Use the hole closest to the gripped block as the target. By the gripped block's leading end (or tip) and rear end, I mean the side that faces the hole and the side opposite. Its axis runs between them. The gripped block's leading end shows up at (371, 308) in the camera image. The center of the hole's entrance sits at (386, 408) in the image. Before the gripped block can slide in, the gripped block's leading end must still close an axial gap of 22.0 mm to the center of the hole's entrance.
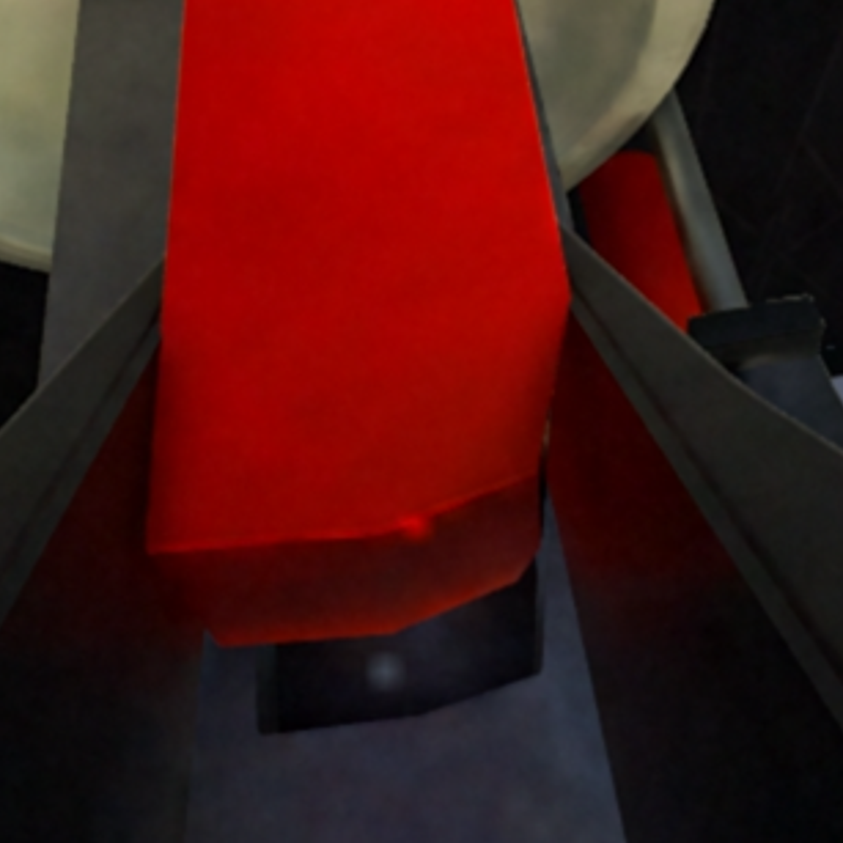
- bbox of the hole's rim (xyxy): [246, 172, 546, 728]
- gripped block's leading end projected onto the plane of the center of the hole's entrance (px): (382, 393)
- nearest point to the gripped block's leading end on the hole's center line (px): (376, 325)

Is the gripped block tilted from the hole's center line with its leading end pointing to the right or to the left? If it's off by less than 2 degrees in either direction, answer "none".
none

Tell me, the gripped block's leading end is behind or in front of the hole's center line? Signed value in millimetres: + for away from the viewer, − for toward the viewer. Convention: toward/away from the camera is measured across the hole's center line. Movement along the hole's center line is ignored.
+1.9

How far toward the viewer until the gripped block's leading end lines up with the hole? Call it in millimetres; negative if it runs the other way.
+1.9

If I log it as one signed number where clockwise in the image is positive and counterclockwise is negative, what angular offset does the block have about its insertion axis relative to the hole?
2.1°

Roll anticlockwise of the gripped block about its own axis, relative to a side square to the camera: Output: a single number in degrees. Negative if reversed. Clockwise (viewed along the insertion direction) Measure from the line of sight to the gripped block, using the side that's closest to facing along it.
-2.0
